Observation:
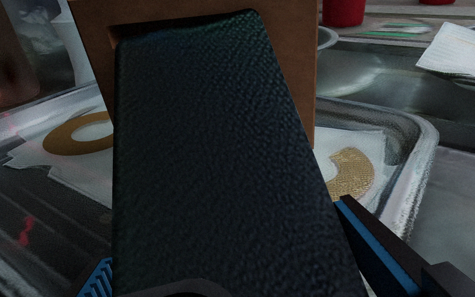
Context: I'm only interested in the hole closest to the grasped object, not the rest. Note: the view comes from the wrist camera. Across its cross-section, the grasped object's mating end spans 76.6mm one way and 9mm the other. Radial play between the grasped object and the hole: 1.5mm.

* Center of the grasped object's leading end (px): (188, 29)
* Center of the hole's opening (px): (182, 29)
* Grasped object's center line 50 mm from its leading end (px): (200, 99)
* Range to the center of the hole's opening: 19.7 cm
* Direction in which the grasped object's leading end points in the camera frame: [-0.22, -0.85, 0.49]

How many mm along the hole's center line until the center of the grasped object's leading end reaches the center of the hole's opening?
Unclear from nearly end-on: about 0 to 15 mm. A side view would settle it.
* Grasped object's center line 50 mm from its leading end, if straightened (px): (189, 53)
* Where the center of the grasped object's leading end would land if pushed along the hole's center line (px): (188, 25)

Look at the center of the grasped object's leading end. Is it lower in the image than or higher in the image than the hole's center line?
Higher

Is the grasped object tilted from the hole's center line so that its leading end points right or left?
Left

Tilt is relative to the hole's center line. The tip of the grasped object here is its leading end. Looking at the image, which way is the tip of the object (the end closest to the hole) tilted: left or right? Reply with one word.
left

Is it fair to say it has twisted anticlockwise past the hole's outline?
Yes

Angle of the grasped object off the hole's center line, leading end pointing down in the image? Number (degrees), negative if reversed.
-26
